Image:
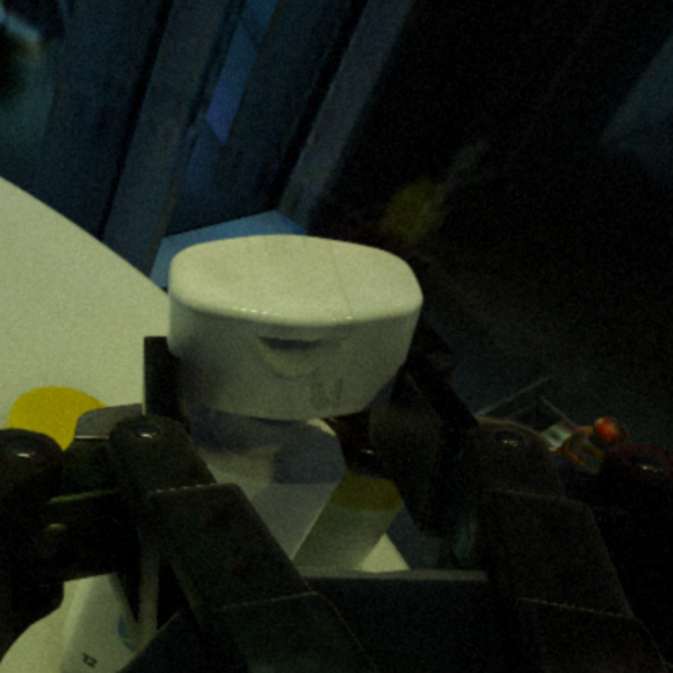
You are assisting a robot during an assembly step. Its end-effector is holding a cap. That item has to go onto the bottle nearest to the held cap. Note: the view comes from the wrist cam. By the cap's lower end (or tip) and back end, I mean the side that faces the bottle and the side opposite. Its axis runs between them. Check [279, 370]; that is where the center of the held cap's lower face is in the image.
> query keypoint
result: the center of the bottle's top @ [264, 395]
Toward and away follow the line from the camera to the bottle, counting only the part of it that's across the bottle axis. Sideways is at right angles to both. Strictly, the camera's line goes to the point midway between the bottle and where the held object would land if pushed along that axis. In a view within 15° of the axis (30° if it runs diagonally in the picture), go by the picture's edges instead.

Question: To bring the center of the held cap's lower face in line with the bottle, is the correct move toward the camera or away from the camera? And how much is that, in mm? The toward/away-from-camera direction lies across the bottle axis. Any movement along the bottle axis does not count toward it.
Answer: 3.1 mm away
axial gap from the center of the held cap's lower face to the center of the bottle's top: 9.3 mm
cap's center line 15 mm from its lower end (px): [289, 309]
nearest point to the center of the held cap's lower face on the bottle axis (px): [280, 362]
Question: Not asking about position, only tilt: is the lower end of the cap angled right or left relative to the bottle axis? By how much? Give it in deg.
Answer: 13° right
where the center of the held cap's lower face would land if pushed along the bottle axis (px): [263, 404]
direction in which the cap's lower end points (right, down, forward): [-0.03, 0.77, 0.64]
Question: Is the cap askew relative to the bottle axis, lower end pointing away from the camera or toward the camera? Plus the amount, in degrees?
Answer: 7° away
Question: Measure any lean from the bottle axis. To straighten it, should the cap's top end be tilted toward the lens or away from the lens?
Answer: Away from the lens, 7 degrees.
